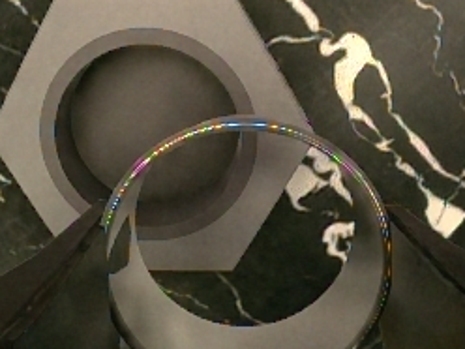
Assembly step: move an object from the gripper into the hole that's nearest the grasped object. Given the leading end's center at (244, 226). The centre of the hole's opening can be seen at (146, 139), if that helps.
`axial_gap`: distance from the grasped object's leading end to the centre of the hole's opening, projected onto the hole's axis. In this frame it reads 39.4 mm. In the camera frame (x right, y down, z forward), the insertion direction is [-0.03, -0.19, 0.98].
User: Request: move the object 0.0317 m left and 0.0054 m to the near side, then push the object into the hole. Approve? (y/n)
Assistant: No. Tilt the object's rear end 3 deg right and 9 deg to the far side, pivoting on its leading end. Then make that move, and slide it straight in.

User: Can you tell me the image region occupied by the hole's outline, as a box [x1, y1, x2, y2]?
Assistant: [54, 44, 241, 226]

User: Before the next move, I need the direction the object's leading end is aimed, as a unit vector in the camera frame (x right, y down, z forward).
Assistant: [-0.02, -0.03, 1.00]

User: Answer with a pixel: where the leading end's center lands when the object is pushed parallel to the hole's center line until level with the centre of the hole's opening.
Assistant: (242, 175)
